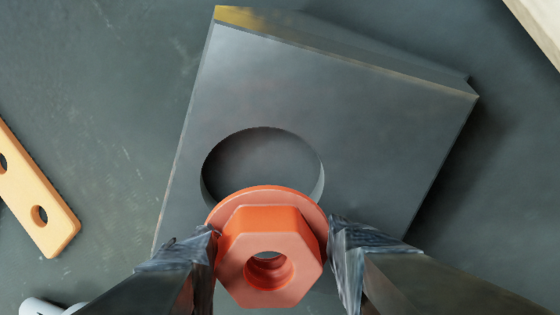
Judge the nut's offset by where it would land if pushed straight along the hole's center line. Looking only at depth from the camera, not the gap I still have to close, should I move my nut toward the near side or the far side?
Toward the near side.
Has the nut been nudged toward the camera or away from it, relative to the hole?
Away from it
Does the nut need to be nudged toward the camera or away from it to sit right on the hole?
Toward it
